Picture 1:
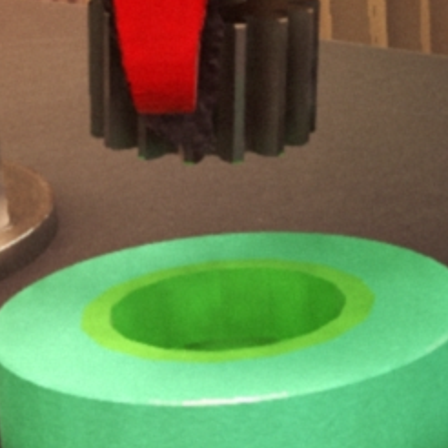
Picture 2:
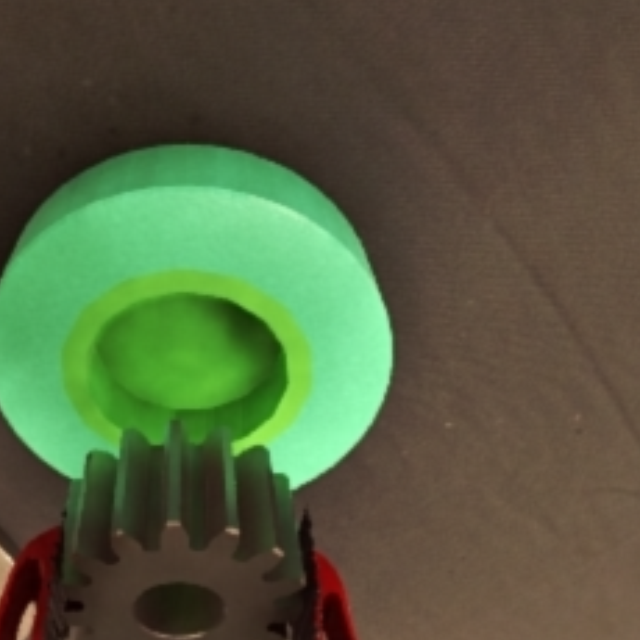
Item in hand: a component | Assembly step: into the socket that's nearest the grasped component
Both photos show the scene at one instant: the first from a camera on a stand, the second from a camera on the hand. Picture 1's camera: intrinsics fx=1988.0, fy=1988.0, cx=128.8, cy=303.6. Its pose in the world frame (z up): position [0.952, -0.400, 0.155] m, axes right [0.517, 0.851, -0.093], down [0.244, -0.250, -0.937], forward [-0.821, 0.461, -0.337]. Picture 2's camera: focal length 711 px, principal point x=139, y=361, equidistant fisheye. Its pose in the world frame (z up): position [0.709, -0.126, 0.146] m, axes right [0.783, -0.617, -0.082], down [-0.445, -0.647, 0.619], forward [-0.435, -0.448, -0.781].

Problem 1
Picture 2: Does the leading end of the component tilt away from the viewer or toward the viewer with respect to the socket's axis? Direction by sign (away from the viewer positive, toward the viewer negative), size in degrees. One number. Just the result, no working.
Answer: 5
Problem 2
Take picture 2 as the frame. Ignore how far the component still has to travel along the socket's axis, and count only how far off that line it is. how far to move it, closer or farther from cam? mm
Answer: closer, 2.0 mm
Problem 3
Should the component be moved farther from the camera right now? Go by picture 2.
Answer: No
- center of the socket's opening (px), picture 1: x=226, y=307
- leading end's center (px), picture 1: x=201, y=129
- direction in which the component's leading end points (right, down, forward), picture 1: [0.00, 0.93, 0.38]
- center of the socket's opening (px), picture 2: x=186, y=378
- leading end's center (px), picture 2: x=180, y=506
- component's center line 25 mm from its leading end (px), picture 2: x=179, y=610
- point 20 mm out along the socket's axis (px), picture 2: x=183, y=441
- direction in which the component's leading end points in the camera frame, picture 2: [0.05, -0.54, 0.84]
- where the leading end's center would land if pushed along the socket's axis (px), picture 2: x=186, y=385
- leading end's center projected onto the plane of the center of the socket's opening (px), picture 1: x=216, y=307
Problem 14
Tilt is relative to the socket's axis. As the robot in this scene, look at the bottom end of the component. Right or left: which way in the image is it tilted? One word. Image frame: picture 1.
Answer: left
